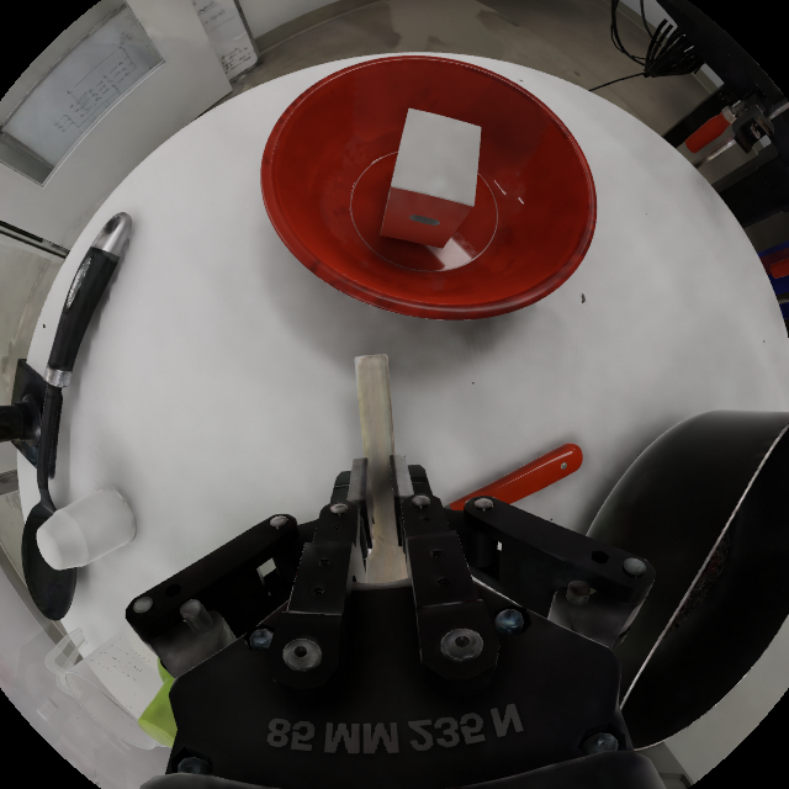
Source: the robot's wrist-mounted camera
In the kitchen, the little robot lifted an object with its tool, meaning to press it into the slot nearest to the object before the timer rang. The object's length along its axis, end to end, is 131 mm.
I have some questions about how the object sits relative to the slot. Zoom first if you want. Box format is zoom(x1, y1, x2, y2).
zoom(230, 80, 590, 440)
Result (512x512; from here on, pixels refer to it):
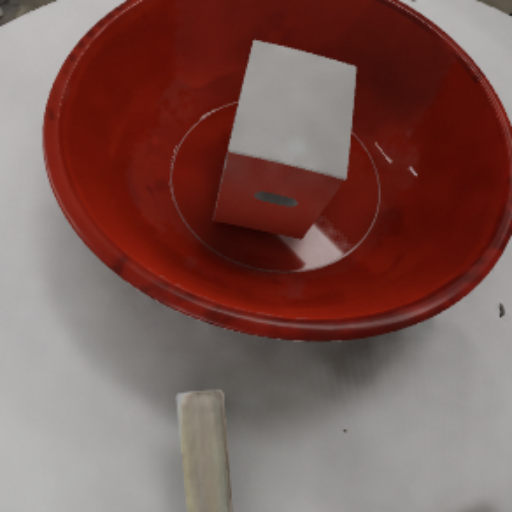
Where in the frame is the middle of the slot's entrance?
[276, 199]
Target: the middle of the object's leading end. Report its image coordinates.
[199, 391]
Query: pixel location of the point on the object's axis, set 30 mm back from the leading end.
[208, 493]
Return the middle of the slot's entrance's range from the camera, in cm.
16.9 cm
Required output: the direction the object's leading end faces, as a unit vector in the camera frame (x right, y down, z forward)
[-0.09, -1.00, -0.04]
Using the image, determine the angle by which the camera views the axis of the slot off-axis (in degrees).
61°
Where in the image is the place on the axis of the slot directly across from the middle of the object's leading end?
[242, 400]
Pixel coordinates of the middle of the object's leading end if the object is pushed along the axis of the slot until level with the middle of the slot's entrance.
[238, 180]
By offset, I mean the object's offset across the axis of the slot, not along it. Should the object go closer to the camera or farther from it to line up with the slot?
Farther
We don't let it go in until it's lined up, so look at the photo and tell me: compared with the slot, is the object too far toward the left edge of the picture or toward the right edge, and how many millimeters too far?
Toward the left edge, 13.2 mm
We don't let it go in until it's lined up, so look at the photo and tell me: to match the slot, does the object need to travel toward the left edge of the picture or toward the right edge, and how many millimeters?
Toward the right edge, 13.2 mm
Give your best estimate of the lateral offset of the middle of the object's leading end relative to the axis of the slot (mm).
15.7 mm
